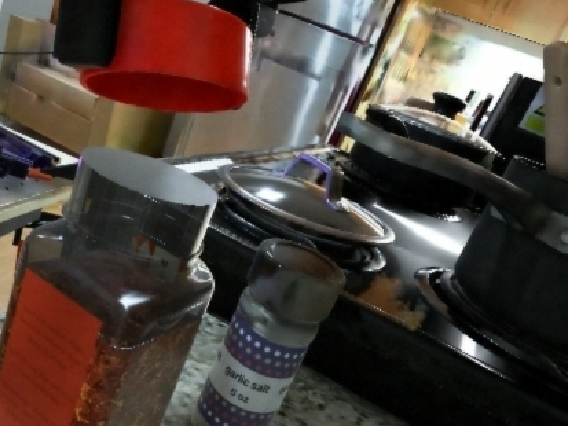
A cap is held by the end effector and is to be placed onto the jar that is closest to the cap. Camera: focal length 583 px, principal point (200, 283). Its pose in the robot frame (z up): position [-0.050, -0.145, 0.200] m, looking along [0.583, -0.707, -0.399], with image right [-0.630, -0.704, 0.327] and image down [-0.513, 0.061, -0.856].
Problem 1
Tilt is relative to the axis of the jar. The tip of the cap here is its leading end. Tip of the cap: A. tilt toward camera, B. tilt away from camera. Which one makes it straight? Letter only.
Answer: B

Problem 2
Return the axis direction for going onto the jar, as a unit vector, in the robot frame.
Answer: [0.00, 0.00, -1.00]

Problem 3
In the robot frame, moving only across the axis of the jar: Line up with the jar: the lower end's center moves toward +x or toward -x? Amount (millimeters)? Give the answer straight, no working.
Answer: 2.3 mm -x

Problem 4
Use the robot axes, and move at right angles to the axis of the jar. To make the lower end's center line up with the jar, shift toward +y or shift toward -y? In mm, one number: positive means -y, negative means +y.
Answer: +3.0

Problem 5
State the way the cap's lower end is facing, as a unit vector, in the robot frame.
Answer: [-0.38, 0.06, -0.92]

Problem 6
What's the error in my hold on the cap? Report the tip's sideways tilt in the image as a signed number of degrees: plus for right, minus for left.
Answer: 12°
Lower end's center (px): (164, 95)
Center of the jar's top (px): (151, 174)
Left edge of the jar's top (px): (81, 150)
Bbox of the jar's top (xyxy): [80, 146, 218, 205]
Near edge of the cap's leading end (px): (162, 74)
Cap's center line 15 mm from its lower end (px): (168, 49)
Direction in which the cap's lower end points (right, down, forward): [-0.10, 0.99, 0.10]
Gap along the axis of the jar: 26.7 mm
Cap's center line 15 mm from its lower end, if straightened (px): (178, 49)
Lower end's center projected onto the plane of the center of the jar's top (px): (141, 170)
